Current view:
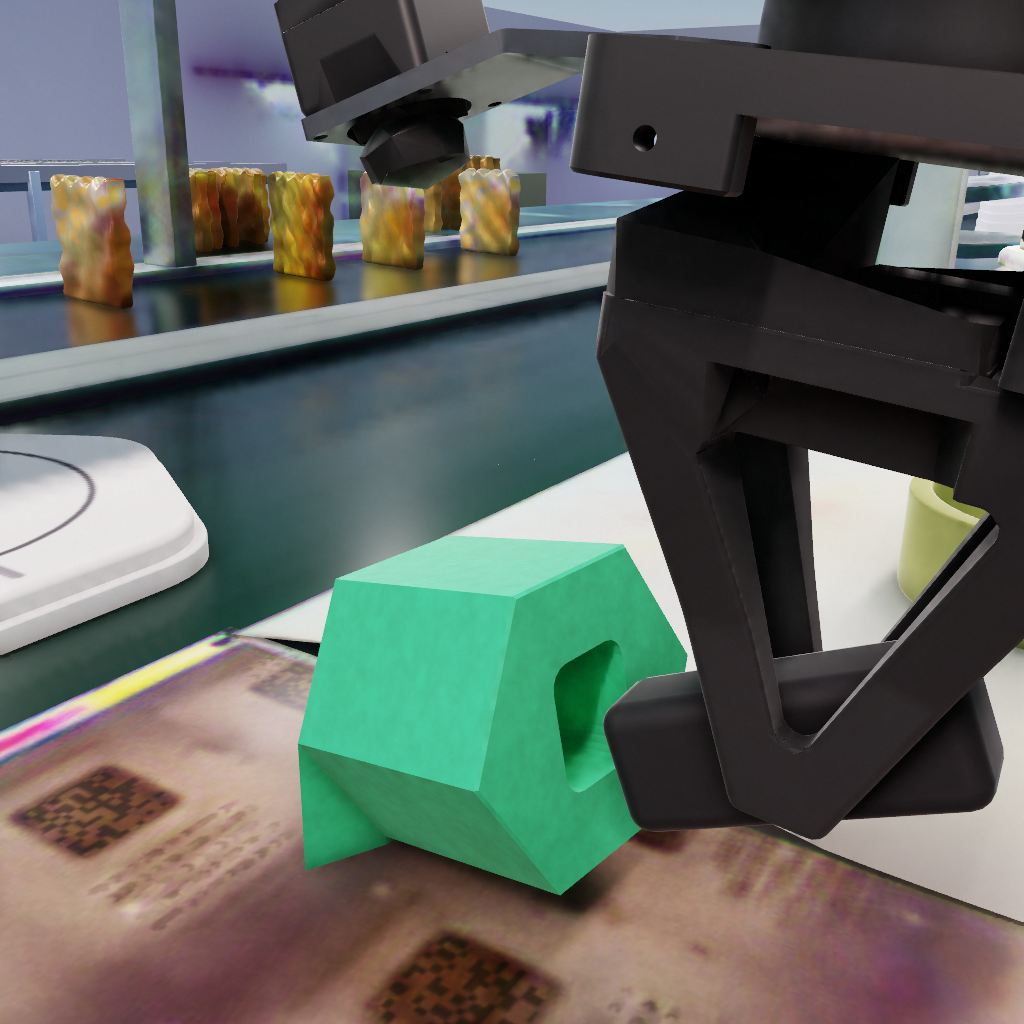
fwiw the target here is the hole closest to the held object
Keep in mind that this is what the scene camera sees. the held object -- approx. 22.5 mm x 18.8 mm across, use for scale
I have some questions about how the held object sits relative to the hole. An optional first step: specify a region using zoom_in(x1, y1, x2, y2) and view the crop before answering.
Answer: zoom_in(394, 394, 1024, 1024)
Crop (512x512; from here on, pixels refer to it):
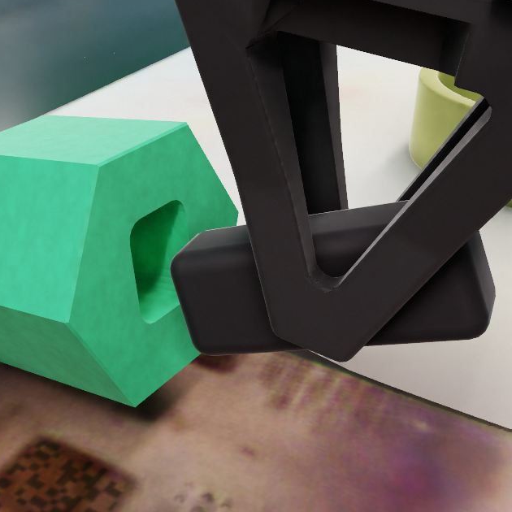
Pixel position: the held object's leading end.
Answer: (192, 293)
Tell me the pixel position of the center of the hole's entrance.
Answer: (163, 260)
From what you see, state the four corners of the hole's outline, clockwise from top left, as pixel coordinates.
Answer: (126, 226), (182, 194), (196, 291), (143, 330)
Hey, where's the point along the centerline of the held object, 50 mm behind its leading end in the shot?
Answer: (437, 266)
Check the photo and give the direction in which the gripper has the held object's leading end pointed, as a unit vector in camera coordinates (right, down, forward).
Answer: [-0.82, 0.21, 0.53]
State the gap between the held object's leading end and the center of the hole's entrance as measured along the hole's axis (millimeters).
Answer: 7.3 mm
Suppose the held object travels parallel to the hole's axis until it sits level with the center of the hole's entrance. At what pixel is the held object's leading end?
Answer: (165, 287)
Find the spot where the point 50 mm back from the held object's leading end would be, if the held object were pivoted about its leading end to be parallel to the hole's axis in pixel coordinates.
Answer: (430, 343)
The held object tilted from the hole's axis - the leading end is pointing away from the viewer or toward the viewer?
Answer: toward
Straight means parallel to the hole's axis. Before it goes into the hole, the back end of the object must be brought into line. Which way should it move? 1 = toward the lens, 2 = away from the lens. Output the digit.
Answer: 1
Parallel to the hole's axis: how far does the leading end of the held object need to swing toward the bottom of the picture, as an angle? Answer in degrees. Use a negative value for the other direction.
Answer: -16
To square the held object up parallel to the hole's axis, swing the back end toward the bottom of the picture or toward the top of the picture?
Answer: down
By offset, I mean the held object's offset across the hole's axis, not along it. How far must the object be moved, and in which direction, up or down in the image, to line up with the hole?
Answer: 5.4 mm up
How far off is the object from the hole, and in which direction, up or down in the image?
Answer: 5.4 mm down
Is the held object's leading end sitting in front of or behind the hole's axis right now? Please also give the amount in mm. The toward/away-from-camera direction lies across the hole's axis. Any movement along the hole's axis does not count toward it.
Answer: behind, 2.2 mm
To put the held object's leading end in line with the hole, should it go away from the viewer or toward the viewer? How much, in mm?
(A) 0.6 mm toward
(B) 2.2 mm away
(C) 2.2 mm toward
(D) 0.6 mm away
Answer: C
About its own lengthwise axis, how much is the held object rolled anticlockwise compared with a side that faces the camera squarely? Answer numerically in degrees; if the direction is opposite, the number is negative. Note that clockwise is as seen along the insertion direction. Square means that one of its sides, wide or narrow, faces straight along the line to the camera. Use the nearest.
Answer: 21
